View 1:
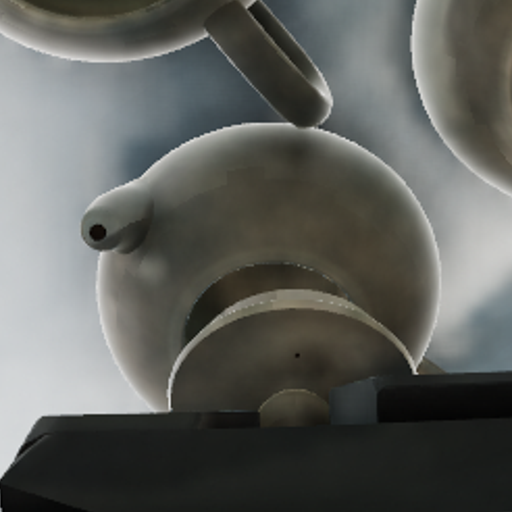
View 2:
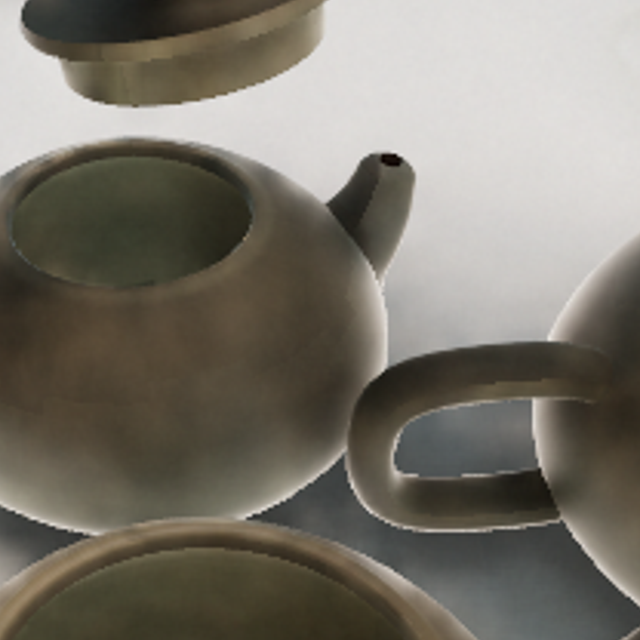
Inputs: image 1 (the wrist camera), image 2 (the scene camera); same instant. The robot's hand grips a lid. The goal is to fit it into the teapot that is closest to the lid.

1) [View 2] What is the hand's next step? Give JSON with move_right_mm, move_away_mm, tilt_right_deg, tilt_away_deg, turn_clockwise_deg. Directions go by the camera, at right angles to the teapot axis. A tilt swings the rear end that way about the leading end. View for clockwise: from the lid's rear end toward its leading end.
{"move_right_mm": -11.0, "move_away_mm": 11.8, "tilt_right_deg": 7, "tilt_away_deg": -7, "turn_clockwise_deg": 0}
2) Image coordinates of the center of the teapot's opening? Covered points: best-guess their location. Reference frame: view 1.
(273, 345)
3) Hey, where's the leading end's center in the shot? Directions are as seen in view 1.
(292, 364)
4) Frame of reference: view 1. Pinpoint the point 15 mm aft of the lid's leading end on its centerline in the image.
(294, 422)
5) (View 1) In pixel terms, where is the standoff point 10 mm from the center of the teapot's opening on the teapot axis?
(274, 369)
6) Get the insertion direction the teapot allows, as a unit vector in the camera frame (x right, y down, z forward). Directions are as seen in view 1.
[-0.11, -0.49, 0.86]
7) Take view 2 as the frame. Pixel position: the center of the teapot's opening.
(127, 210)
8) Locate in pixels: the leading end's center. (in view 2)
(192, 51)
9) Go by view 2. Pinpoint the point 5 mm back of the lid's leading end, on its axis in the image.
(186, 17)
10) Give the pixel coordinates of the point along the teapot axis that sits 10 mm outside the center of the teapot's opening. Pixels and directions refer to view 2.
(123, 158)
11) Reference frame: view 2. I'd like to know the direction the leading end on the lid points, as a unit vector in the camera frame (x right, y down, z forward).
[0.23, 0.85, 0.46]
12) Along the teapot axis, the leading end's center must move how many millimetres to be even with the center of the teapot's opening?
33.6 mm
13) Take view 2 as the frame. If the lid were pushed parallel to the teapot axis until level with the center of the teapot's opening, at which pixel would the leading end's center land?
(201, 249)
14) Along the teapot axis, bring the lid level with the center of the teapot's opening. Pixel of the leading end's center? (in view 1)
(285, 280)
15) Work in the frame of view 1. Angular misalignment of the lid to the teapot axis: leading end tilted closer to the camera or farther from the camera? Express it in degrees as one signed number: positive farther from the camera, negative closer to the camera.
-10
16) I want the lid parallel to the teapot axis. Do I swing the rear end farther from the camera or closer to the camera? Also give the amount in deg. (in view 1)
Closer, 10°
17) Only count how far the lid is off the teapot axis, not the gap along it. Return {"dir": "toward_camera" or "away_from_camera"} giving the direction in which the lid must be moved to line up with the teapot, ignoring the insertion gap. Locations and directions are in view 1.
{"dir": "away_from_camera"}
